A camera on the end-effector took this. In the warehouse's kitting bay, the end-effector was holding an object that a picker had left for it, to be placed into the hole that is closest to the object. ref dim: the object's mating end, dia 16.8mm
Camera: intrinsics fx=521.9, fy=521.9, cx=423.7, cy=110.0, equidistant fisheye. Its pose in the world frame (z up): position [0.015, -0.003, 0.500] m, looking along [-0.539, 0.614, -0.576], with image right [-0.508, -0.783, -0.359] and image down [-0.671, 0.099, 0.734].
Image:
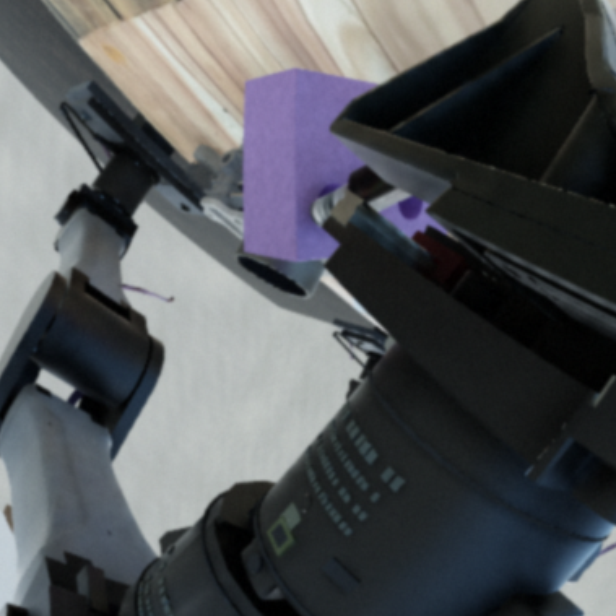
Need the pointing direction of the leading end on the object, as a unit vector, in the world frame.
[-0.14, 0.92, 0.36]
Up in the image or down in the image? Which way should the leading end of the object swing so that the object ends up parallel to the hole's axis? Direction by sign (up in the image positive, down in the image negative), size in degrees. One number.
22
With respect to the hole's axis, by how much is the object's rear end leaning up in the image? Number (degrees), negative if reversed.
22
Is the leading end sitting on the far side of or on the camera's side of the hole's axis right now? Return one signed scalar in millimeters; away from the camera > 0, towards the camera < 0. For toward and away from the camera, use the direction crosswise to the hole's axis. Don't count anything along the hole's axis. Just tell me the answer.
-10
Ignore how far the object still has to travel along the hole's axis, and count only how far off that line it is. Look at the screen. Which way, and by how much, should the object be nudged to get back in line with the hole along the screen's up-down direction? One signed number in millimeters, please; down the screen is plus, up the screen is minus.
-4 mm
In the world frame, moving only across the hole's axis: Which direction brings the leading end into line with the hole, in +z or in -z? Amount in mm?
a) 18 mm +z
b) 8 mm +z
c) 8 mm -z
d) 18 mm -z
c
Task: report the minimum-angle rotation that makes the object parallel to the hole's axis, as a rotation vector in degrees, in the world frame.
[-21, 0, -8]
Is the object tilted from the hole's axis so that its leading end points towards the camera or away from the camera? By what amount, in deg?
Towards, 5 degrees
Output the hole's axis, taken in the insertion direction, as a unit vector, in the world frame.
[0.00, 1.00, 0.00]
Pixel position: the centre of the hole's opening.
x=334, y=205
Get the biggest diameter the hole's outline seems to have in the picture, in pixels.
44 px
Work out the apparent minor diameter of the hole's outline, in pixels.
33 px
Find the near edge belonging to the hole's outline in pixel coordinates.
x=317, y=204
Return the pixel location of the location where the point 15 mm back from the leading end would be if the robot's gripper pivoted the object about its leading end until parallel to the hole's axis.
x=346, y=215
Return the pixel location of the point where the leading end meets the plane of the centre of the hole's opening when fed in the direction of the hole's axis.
x=315, y=213
